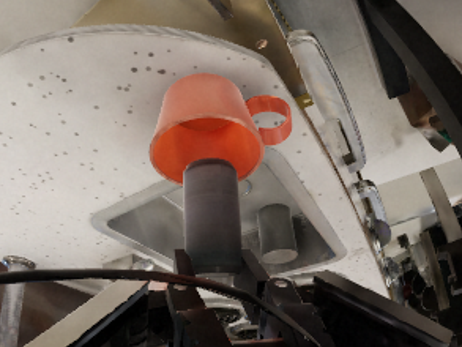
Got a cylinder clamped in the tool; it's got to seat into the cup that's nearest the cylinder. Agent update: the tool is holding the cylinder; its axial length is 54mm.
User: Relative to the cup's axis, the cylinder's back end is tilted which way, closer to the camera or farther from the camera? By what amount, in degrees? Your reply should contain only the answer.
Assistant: Farther, 15°
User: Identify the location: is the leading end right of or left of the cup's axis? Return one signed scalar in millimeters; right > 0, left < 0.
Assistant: 0.9
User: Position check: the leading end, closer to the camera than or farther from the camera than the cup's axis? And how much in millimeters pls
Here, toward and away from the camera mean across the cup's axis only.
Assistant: Farther, 4.2 mm
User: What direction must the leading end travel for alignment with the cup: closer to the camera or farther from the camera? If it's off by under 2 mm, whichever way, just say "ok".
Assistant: Closer
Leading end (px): (209, 167)
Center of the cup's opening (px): (207, 156)
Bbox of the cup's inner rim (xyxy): [153, 118, 260, 187]
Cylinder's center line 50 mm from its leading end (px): (213, 266)
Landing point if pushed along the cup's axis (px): (209, 161)
